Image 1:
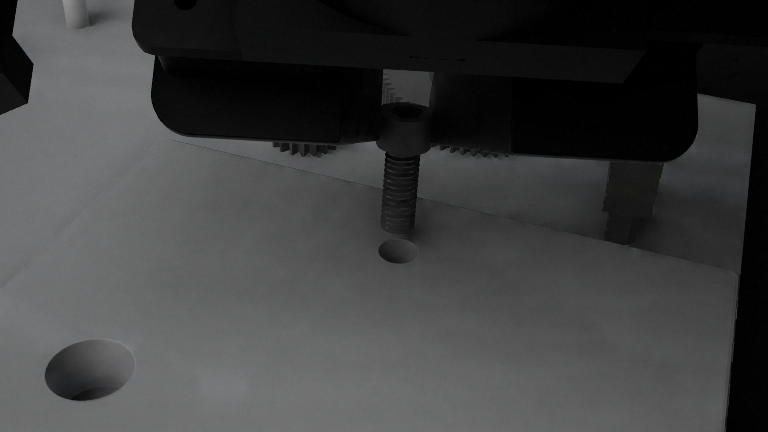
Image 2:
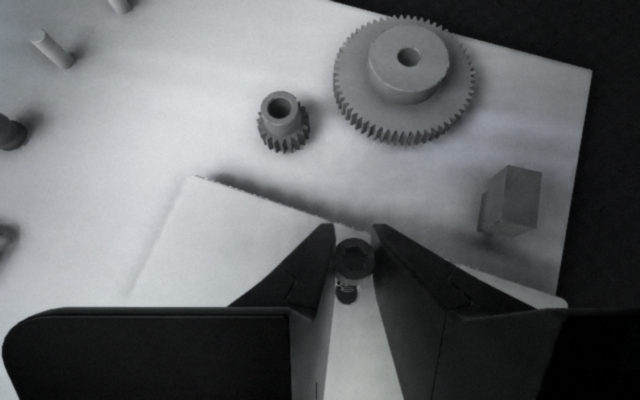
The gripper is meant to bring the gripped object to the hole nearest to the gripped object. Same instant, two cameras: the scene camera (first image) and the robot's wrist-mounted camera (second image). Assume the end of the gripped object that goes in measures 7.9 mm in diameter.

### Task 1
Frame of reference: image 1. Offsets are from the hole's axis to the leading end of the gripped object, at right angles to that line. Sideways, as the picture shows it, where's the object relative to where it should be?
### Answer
Too far left

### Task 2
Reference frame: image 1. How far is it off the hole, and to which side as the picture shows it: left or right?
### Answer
1 mm to the left

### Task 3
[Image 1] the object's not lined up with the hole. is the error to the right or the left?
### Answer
to the left

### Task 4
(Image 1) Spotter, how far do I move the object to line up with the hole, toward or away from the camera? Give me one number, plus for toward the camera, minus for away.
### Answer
+3 mm

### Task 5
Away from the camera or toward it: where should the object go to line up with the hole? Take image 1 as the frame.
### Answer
Toward it

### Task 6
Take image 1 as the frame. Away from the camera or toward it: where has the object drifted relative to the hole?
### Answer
Away from it

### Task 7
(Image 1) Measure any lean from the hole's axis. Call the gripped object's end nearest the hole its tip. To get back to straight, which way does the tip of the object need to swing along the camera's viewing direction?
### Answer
Away from the camera
